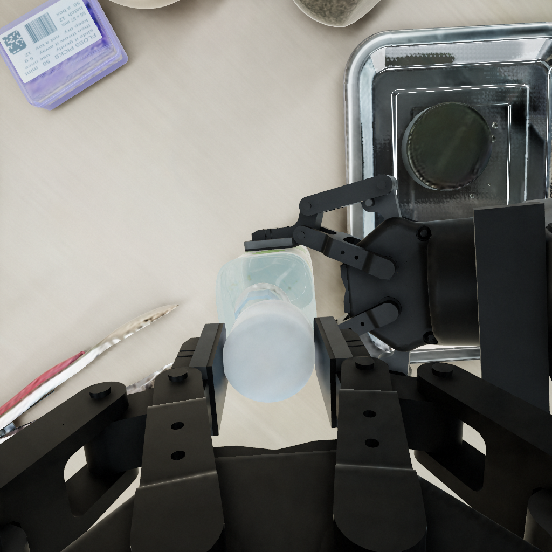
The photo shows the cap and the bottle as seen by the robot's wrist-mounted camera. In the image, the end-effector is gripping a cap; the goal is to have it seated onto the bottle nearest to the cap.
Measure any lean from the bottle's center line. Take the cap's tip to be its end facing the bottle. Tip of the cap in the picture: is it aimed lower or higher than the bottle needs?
higher

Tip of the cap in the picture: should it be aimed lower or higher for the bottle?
lower

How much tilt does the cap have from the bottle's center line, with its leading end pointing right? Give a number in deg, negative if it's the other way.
-0.6

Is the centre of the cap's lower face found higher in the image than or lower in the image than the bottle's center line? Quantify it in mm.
higher, 6.8 mm
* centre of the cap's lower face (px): (272, 340)
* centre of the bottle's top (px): (260, 320)
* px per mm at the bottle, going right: 2.0

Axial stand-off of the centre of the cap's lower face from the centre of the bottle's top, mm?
Unclear from nearly end-on: probably 45 to 69 mm. A side view would settle it.
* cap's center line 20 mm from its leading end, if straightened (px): (272, 357)
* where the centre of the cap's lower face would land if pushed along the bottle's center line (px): (271, 307)
